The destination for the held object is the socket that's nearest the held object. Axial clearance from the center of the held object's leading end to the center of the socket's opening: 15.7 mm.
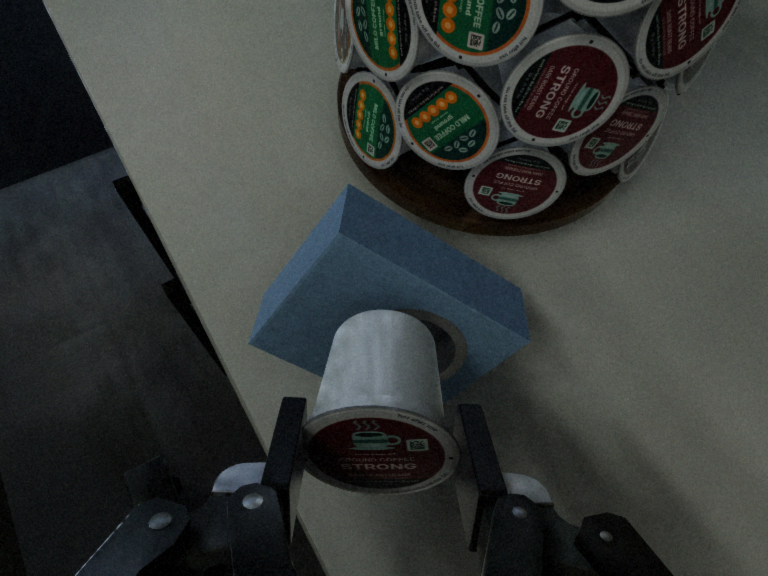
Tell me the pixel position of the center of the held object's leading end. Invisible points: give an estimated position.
(384, 342)

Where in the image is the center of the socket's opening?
(406, 351)

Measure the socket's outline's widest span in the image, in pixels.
97 px

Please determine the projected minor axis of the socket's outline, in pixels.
63 px

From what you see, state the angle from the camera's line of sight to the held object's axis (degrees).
49.5°

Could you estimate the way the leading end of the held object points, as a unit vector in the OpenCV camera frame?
[0.06, -0.69, 0.72]

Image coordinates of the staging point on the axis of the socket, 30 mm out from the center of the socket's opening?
(404, 414)

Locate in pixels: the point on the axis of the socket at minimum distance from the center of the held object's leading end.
(405, 382)

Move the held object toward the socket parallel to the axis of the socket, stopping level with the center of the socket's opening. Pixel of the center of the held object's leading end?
(386, 311)

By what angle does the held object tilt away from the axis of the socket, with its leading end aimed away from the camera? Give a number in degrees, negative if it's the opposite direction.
-0.5

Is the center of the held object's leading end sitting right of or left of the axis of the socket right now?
left

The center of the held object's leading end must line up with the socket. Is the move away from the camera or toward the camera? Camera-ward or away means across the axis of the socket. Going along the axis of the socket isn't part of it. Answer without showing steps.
away
